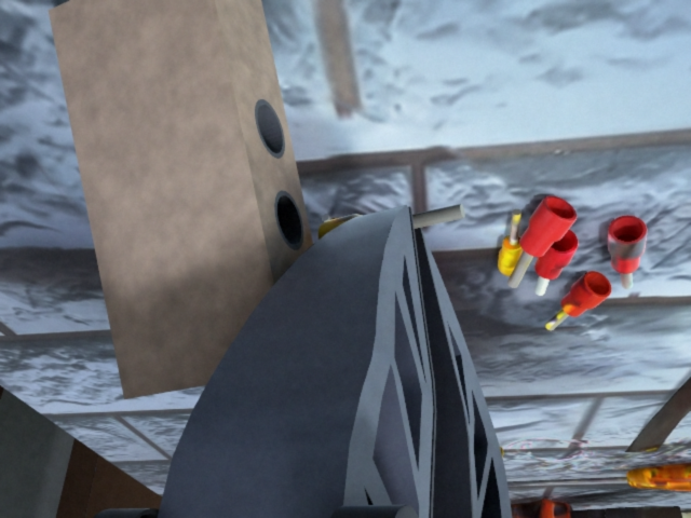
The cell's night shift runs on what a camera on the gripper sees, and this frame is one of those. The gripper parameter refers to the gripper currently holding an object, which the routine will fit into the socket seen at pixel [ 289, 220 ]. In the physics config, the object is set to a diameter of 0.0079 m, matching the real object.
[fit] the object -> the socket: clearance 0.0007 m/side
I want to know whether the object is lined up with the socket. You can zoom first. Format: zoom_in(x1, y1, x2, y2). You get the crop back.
zoom_in(210, 90, 470, 350)
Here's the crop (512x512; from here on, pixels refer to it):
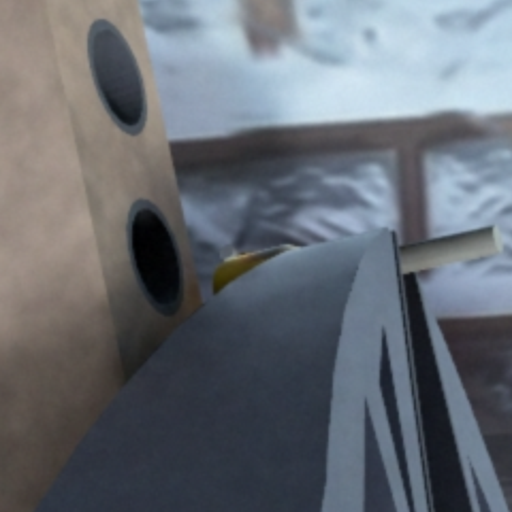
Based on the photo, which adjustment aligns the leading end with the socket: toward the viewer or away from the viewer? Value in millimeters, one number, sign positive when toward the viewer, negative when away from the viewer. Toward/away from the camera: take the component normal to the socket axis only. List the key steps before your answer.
Leading end at (232, 299), socket at (156, 257)
Gap along the axis ≈ 2.8 mm
Pushed straight in, it lands at (207, 306)
Its miss has a component of 36.8 px away from the viewer
Scale that way ≈ 4.1 px/mm
Offset = 36.8 / 4.1 = 9.0 mm
Answer: 9.0
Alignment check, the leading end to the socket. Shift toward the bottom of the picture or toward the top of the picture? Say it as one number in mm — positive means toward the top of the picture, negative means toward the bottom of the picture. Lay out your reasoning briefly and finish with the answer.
Leading end at (232, 299), socket at (156, 257)
Gap along the axis ≈ 2.8 mm
Pushed straight in, it lands at (207, 306)
Its miss has a component of 59.5 px toward the bottom of the picture
Scale that way ≈ 10.37 px/mm
Offset = 59.5 / 10.37 = 5.7 mm
Answer: 5.7
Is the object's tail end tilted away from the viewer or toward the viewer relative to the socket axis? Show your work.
If it were straight, the object would be seen about 69° from end-on
It's seen about 62° from end-on
Its tail end leans 69 - 62 = 7° toward the viewer, so its leading end points away from the viewer
Answer: Toward
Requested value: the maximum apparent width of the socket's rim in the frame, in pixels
102 px
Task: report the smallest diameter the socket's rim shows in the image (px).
41 px
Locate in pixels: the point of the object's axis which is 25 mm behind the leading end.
(471, 241)
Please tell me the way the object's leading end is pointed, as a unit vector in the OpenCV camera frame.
[-0.87, 0.20, 0.45]
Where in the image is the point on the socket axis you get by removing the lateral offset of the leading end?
(183, 250)
